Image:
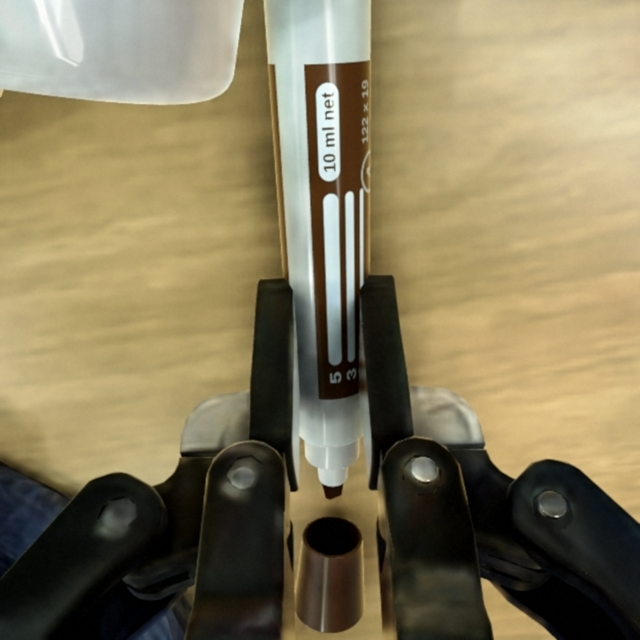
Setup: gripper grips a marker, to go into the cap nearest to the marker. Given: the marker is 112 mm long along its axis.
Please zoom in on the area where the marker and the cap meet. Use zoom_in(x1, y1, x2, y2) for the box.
zoom_in(210, 350, 500, 640)
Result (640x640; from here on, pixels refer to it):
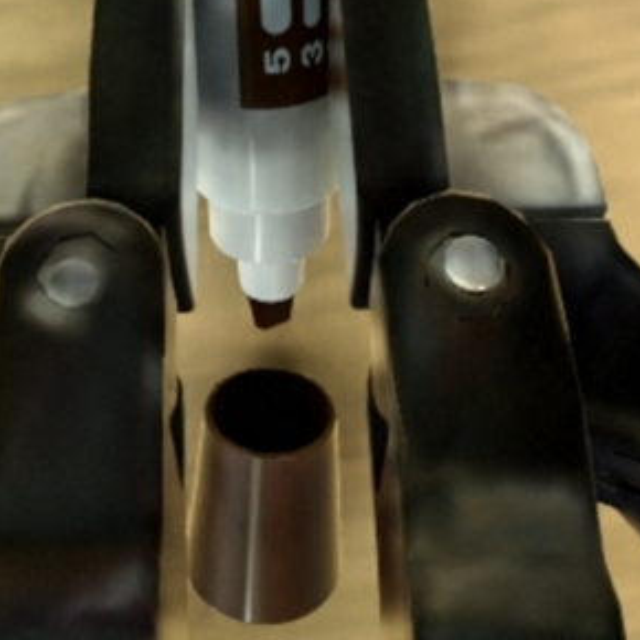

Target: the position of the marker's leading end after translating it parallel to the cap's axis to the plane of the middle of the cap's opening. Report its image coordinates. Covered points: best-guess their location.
(270, 434)

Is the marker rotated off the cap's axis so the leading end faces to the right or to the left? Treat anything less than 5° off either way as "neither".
neither

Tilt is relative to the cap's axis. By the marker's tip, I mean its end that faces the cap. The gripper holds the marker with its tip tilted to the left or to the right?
The tip is tilted to the right.

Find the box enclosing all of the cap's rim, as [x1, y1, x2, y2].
[209, 369, 330, 452]

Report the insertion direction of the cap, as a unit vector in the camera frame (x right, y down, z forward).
[-0.03, 0.92, 0.38]

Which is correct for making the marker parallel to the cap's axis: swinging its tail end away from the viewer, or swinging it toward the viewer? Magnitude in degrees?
Away, 2°

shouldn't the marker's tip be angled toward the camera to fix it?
yes

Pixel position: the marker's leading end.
(275, 327)

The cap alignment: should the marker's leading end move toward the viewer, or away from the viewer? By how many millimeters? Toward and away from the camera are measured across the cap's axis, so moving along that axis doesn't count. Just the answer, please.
Away, 4.1 mm

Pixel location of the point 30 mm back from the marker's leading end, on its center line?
(268, 88)

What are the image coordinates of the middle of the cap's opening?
(270, 409)

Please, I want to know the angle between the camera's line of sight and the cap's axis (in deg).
49°

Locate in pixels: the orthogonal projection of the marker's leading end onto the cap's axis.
(275, 304)

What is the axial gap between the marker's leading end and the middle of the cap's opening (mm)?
14.7 mm
